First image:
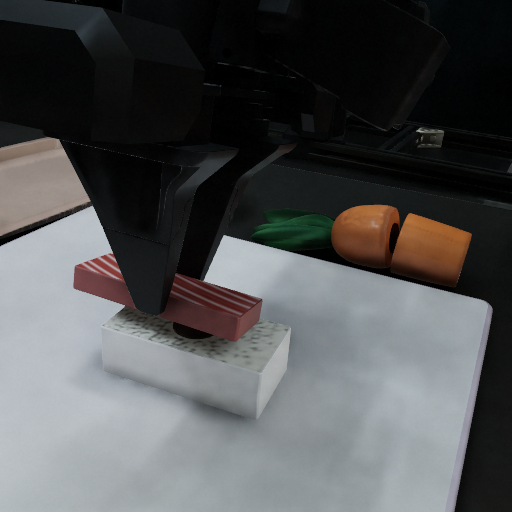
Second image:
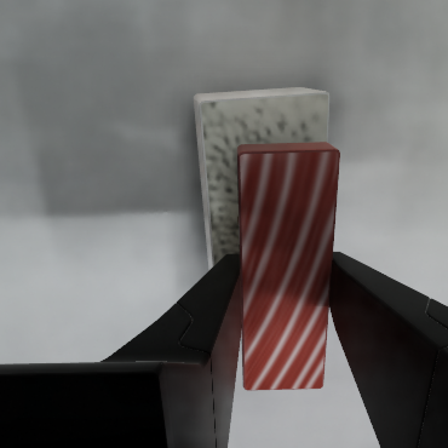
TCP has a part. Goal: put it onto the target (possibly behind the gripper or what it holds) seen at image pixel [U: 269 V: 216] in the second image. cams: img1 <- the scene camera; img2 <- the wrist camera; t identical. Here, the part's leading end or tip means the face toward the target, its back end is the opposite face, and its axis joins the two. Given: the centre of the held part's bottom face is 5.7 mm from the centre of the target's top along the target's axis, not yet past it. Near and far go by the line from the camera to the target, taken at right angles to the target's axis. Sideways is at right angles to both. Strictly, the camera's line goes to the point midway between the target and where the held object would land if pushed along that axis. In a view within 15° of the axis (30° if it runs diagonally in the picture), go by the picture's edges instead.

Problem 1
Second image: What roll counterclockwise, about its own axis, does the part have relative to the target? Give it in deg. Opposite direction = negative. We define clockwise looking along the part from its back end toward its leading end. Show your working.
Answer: Across its leading end, its midline runs from (239, 267) to (322, 265)
Matched to the target, that would run from (239, 268) to (322, 264)
So it's rolled about 1° clockwise
Answer: -1

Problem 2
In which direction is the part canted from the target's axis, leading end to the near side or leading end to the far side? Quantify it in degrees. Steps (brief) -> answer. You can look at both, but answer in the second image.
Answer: If it were straight, the part would be seen about 35° from end-on
It's seen about 30° from end-on
Its back end leans 35 - 30 = 5° to the near side, so its leading end points to the far side
Answer: Far side, 5°

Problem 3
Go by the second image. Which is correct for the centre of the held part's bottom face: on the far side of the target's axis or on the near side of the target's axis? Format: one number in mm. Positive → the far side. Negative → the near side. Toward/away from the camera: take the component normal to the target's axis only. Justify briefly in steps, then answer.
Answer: The second image: leading end at (280, 266), target at (269, 216)
The first image: leading end at (165, 306), target at (197, 324)
Let g be the gap along the axis, d the offset away from the second image's camera, and s the offset to the right in the second image
s ≈ -4.6 mm
In the second image it looks 14.4 mm out along the axis: 0.46 g + 0.89 d + 0.04 s = 14.4
In the first image it looks 7.2 mm out along the axis: 0.84 g - 0.01 d - 0.54 s = 7.2
Solving: g = 5.8 mm, d = 13.4 mm
Answer: 13.4

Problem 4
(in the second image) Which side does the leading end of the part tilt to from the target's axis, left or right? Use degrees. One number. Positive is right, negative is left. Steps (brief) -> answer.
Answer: Leading end at (280, 266)
10 mm back along its center line: (285, 284)
If it were straight, that would be at (291, 284)
The difference has a component of 4.6 px left
At about 3.6 px/mm, that's 4.6 / 3.6 = 1.3 mm
Its back end leans asin(1.3 / 10) = 7° that way, so its leading end points right
Answer: 7
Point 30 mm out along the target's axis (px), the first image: (199, 259)
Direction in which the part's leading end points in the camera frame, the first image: [-0.16, 0.94, 0.30]
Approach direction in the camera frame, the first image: [-0.07, 0.90, 0.43]
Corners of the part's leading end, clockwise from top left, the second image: (236, 143), (330, 140), (316, 363), (242, 365)
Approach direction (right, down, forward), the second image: [-0.17, -0.36, 0.92]
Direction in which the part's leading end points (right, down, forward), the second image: [0.00, -0.34, 0.94]
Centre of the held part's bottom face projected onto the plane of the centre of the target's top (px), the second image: (275, 256)
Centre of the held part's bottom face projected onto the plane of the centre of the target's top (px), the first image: (165, 318)

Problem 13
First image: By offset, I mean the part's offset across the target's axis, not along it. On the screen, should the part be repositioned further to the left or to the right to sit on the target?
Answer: It should be repositioned further to the right.

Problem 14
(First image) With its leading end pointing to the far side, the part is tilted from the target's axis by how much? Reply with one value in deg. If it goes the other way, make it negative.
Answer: -7
